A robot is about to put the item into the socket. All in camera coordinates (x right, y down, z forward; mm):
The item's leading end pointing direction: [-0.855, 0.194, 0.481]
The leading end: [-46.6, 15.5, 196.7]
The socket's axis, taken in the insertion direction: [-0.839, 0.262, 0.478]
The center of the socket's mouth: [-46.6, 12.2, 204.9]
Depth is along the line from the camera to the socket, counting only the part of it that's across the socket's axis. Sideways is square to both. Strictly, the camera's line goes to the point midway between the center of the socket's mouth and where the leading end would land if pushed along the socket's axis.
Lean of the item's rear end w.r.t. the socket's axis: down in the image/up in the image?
down
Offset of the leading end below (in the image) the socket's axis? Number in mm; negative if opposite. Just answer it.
3
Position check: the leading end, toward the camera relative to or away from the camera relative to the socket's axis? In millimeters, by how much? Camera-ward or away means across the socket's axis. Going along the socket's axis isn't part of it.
8 mm toward
